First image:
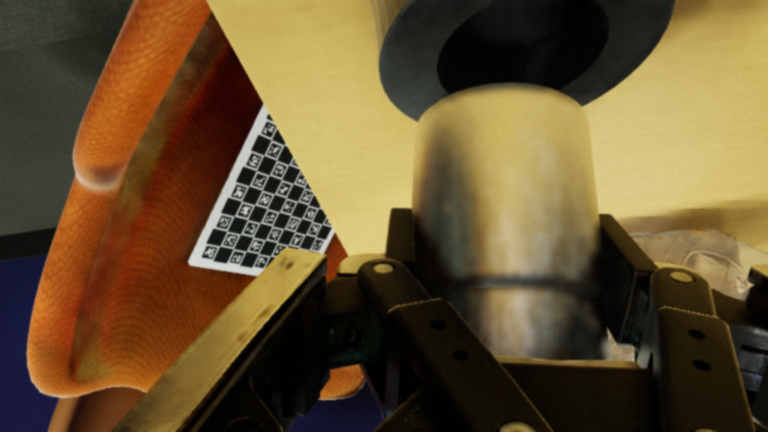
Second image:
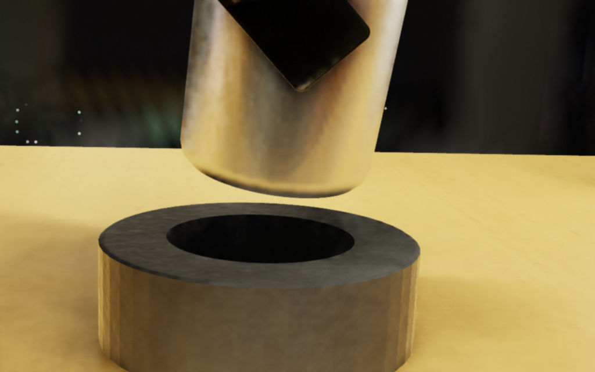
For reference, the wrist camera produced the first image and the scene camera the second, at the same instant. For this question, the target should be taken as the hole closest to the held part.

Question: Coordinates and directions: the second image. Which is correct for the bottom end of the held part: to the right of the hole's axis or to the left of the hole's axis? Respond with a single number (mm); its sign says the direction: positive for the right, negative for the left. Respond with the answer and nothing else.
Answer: 2.8

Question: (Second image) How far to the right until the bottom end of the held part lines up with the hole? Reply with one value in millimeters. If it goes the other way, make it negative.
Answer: -2.8

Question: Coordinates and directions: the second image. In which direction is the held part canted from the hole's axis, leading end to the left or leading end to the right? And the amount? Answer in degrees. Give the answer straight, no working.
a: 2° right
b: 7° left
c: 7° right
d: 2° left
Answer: b

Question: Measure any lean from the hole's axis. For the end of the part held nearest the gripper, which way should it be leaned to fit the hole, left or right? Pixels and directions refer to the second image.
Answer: left

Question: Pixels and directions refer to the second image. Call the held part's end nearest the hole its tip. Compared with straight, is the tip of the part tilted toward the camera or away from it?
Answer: The tip is tilted 8° away from the camera.

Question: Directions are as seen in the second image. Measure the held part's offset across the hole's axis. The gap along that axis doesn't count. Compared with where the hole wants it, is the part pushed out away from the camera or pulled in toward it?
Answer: Pulled in

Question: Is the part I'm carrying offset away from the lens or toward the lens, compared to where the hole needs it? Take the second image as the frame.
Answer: It's offset toward the lens.
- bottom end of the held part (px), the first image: (498, 120)
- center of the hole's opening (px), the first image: (520, 56)
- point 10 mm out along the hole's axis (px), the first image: (527, 80)
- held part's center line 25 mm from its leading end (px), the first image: (501, 194)
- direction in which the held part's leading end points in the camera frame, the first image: [0.03, -0.95, 0.30]
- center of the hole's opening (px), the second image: (261, 236)
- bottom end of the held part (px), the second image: (273, 169)
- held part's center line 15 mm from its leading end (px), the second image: (281, 118)
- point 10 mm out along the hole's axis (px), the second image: (262, 203)
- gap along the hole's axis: 22.4 mm
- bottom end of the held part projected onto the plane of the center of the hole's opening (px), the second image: (270, 246)
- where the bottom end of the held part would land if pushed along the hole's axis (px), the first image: (485, 64)

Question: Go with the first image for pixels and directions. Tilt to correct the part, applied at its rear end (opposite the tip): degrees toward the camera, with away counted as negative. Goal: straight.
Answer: 3°

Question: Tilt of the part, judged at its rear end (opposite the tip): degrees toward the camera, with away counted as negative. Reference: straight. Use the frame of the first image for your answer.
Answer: -3°
